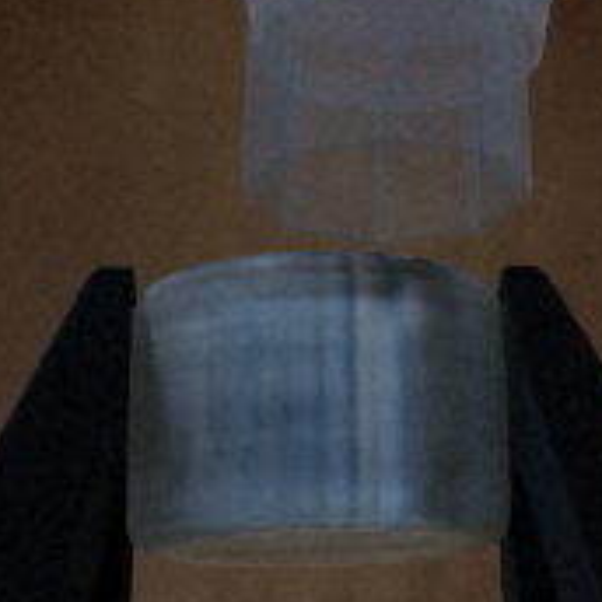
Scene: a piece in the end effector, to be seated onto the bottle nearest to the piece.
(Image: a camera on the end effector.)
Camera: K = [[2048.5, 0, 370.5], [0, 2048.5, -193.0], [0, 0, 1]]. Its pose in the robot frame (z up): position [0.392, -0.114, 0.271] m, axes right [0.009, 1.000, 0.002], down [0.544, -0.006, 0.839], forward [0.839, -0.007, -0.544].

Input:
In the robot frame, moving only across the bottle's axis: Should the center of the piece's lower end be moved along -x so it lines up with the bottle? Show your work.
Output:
Move right ≈ 5.7 mm, along [0.02, 1.00, 0.00]
Move farther from the camera ≈ 4.5 mm, along [1.00, -0.02, 0.00]
x: 5.7 × 0.02 + 4.5 × 1.0 = 4.6 mm
Final answer: no

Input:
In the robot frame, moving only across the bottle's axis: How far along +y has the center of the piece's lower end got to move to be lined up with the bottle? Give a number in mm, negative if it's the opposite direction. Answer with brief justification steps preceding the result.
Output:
Move right ≈ 5.7 mm, along [0.02, 1.00, 0.00]
Move farther from the camera ≈ 4.5 mm, along [1.00, -0.02, 0.00]
y: 5.7 × 1.0 + 4.5 × -0.02 = 5.6 mm
Final answer: 5.6

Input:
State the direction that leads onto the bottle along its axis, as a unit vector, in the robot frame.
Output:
[0.00, 0.00, -1.00]

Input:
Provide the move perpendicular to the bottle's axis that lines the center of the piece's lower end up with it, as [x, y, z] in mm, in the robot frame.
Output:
[4.6, 5.6, 0.0]

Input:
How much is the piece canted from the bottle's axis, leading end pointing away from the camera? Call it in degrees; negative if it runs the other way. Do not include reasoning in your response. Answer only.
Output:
-7

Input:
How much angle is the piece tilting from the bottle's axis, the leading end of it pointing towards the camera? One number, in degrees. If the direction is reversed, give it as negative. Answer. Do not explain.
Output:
7

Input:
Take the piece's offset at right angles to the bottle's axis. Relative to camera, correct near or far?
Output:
Far

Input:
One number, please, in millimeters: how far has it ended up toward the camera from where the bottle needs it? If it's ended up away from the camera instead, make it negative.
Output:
+4.5 mm
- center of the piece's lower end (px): (316, 289)
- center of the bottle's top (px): (387, 195)
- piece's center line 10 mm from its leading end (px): (317, 420)
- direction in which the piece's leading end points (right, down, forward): [-0.02, -0.90, 0.44]
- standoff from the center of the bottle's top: 9.6 mm
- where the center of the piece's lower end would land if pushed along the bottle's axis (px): (317, 174)
